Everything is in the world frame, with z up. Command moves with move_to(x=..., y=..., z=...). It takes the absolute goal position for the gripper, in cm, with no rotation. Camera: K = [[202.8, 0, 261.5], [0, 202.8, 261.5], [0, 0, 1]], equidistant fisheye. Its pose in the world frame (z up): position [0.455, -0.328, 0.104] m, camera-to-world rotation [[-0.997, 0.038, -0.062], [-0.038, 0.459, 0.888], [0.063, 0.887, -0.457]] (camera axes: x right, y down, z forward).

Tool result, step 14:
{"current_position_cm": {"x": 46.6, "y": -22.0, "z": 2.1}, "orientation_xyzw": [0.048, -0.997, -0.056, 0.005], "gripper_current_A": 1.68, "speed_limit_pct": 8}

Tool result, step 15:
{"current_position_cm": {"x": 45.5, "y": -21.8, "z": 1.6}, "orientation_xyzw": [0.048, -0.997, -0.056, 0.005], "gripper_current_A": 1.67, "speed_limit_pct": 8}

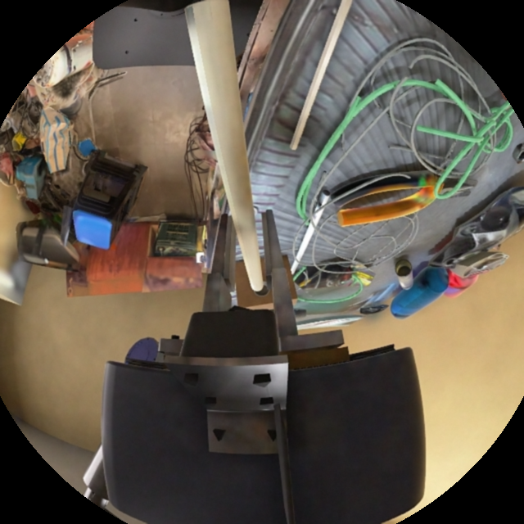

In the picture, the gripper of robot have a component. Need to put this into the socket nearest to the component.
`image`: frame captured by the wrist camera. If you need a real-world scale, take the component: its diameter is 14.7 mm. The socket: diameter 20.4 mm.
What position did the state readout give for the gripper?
{"x": 45.5, "y": -21.8, "z": 1.6}
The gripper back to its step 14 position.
move_to(x=46.6, y=-22.0, z=2.1)
